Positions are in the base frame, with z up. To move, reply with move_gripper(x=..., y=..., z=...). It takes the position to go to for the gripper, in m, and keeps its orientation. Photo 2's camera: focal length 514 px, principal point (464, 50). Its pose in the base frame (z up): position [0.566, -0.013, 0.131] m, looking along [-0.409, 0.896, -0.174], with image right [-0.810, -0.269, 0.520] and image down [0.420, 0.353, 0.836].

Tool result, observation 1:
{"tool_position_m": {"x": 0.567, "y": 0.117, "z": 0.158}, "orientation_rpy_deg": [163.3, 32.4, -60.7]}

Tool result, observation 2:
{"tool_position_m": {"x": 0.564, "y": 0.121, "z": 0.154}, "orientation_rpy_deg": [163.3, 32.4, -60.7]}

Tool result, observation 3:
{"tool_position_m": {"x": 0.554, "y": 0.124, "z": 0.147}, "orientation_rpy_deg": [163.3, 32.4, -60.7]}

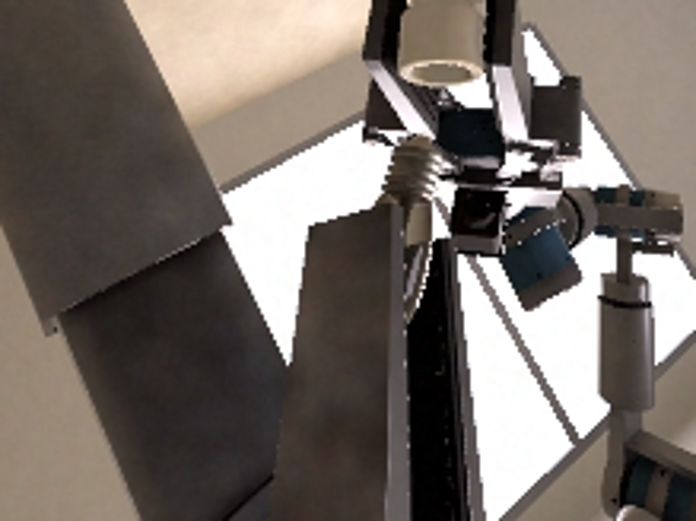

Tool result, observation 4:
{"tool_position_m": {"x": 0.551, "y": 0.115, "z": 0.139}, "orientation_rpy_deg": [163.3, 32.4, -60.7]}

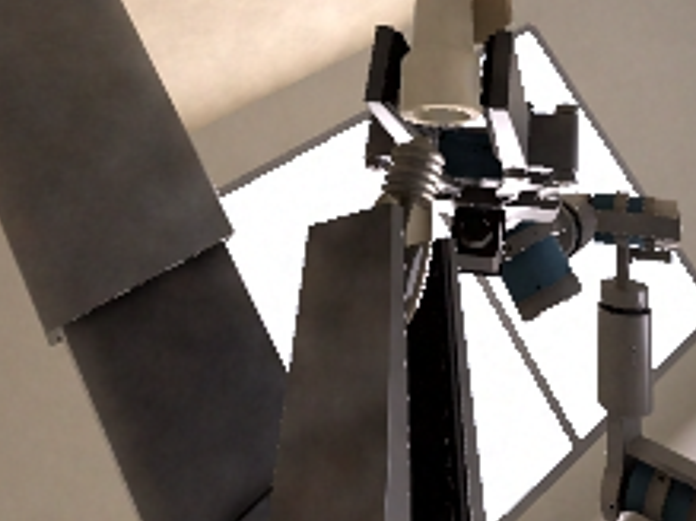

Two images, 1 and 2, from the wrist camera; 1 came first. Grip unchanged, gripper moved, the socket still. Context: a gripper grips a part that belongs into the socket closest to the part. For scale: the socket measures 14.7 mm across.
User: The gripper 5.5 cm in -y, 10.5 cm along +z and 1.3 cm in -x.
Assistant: move_gripper(x=0.538, y=0.060, z=0.244)
